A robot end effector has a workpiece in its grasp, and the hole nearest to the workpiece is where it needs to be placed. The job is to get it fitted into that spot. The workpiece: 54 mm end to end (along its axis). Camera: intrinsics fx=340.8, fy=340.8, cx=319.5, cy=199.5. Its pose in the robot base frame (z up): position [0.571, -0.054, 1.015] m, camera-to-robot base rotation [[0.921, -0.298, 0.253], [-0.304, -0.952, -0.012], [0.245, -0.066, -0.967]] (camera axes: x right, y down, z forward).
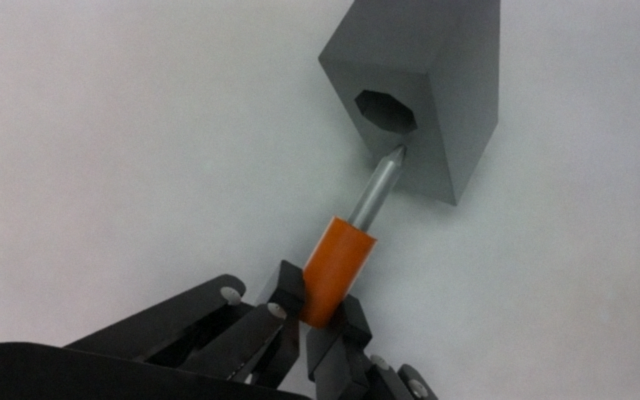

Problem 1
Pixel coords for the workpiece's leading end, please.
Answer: (403,145)
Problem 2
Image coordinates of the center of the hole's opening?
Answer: (385,113)
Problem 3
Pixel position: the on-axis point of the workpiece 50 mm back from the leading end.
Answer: (312,301)
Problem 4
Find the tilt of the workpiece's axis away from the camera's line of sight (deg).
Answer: 77°
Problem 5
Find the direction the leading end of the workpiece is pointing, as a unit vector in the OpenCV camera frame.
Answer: [0.50, -0.87, -0.03]
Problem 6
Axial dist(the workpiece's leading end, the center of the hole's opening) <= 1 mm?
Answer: yes
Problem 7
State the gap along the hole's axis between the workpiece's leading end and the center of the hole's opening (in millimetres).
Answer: 0.9 mm
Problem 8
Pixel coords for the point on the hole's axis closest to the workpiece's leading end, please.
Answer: (383,116)
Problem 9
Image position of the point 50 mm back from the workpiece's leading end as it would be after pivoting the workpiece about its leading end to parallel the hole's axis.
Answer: (312,311)
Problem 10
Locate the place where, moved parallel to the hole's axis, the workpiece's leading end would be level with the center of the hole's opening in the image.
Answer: (404,142)
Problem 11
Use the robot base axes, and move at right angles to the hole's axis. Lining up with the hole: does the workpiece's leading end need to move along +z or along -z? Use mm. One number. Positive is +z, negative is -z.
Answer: 6.6
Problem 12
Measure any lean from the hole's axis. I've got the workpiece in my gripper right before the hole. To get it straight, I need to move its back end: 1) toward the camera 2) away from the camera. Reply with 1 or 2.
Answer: 1
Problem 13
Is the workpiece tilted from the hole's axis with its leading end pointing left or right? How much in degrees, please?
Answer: right, 1°
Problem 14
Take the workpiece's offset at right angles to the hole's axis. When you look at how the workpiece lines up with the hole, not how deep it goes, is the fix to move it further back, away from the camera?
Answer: No
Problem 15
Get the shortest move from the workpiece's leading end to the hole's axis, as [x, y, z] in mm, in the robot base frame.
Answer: [-6.8, 7.8, 6.6]
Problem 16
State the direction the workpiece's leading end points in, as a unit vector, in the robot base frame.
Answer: [0.71, 0.68, 0.20]
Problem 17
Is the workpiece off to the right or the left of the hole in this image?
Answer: The right
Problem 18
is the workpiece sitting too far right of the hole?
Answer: yes
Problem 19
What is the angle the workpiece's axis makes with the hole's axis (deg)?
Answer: 12°
